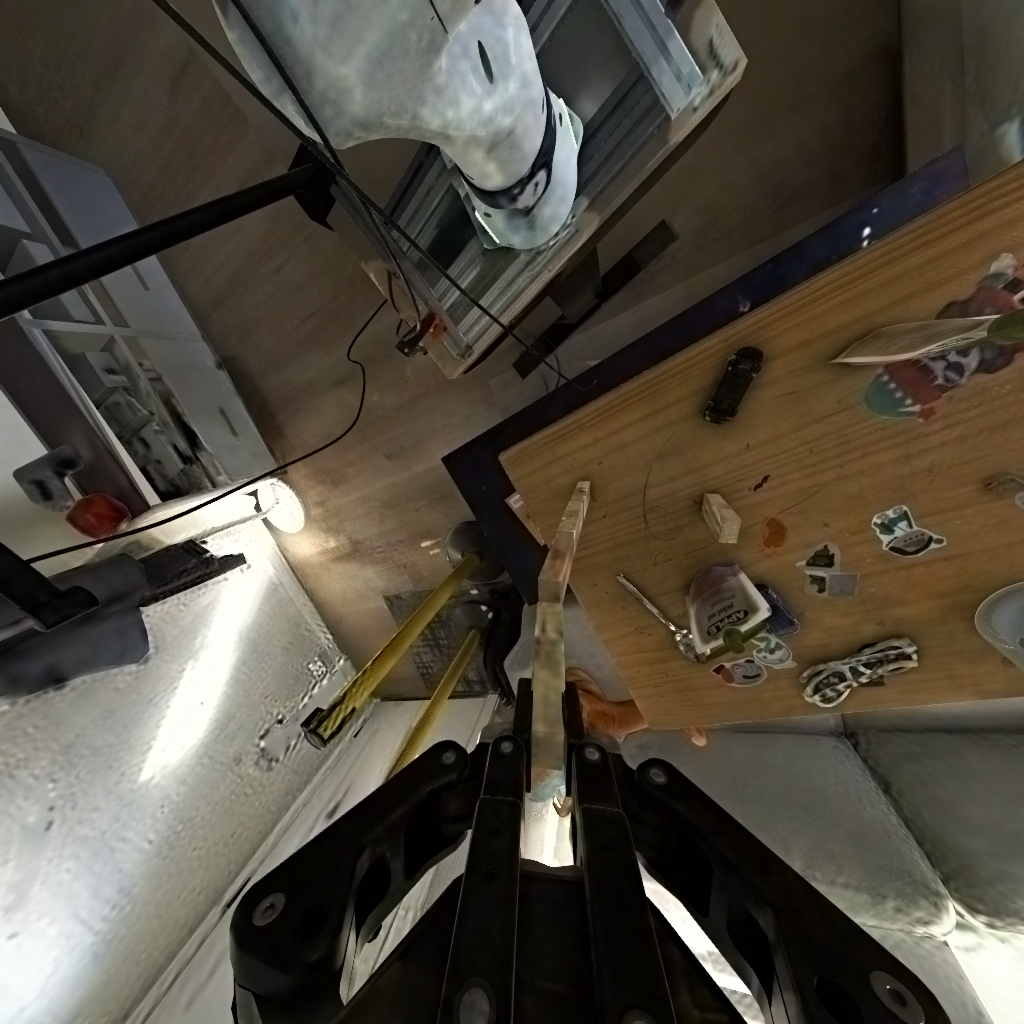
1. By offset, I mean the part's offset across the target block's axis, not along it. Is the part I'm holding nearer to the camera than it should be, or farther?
It's farther than it should be.
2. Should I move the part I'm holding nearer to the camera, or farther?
I should move it nearer.
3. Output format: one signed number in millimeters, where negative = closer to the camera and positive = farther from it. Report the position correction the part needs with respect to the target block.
-1.6
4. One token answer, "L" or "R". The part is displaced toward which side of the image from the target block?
R
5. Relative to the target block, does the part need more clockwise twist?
No.
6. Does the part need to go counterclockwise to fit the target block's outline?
Yes
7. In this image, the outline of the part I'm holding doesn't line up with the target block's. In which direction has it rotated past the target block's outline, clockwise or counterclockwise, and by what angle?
Clockwise, 3.4°.
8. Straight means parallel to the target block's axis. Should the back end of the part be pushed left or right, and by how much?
Left, 10.7°
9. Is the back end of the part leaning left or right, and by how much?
Right, 10.7°
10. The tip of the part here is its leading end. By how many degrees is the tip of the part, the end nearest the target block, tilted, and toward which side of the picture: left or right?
10.7° to the left
